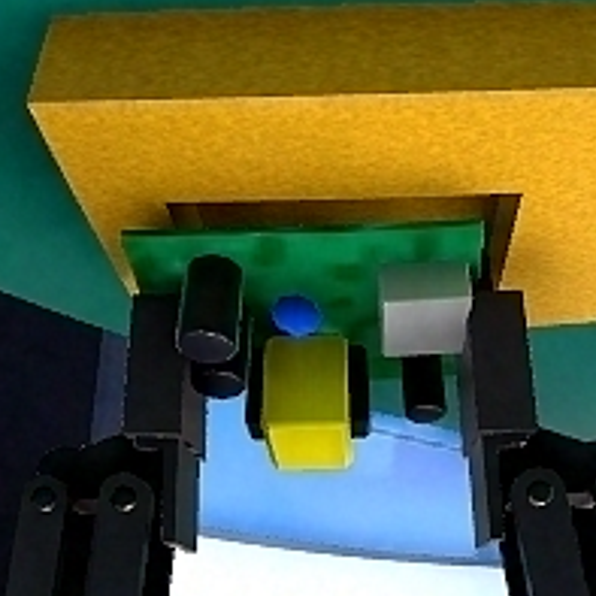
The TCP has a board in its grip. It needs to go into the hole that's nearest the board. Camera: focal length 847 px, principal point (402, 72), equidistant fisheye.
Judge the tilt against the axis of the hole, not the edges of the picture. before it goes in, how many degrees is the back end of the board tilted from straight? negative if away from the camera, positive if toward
+12.7°
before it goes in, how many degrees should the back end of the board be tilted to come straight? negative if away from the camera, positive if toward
-12.7°
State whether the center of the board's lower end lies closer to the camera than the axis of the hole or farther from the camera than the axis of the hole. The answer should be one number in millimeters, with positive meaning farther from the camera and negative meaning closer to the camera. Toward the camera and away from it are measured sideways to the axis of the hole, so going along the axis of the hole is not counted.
-1.7
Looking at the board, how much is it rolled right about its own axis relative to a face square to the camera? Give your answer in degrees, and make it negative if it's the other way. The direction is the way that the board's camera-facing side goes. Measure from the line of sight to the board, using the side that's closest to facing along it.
-5.3
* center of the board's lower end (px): (310, 308)
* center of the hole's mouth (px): (347, 262)
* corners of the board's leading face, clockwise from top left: (120, 228), (483, 217), (468, 368), (173, 376)
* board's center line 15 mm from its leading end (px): (308, 396)
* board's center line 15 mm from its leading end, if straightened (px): (309, 406)
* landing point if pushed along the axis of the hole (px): (310, 256)
